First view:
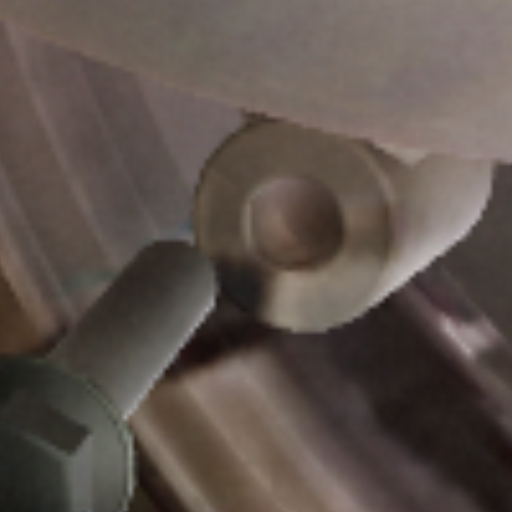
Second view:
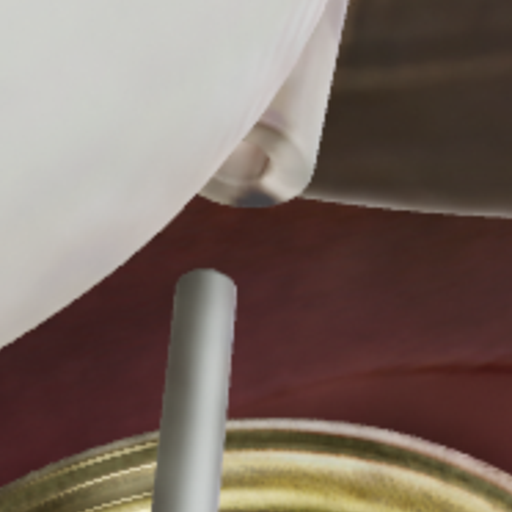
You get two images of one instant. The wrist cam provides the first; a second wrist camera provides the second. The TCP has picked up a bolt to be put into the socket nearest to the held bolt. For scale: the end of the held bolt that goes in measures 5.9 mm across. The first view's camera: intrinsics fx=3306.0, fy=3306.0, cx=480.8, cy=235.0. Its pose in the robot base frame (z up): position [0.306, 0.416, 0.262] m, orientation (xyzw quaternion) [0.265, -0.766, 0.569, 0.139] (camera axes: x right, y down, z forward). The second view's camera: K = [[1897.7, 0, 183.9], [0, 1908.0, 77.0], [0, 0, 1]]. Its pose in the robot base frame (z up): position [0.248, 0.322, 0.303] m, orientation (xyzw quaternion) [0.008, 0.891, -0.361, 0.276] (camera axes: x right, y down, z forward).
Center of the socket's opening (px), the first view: (293, 226)
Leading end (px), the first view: (175, 279)
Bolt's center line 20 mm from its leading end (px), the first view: (95, 376)
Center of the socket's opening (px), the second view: (236, 163)
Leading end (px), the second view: (206, 284)
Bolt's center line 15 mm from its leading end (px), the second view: (194, 414)
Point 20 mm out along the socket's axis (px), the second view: (200, 330)
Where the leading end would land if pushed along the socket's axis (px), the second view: (227, 189)
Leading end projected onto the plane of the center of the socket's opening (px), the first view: (232, 240)
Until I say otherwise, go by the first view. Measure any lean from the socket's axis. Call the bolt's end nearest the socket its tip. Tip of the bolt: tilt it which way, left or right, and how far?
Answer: 6° to the right
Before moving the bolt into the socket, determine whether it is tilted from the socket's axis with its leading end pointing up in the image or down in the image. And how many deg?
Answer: 4° up
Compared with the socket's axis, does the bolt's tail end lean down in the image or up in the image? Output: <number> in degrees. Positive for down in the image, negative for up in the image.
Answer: 4
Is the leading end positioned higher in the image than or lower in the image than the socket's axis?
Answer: Lower
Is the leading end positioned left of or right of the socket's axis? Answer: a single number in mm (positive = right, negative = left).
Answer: -4.4
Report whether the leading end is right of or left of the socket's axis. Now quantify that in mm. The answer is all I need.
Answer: 4.4 mm left
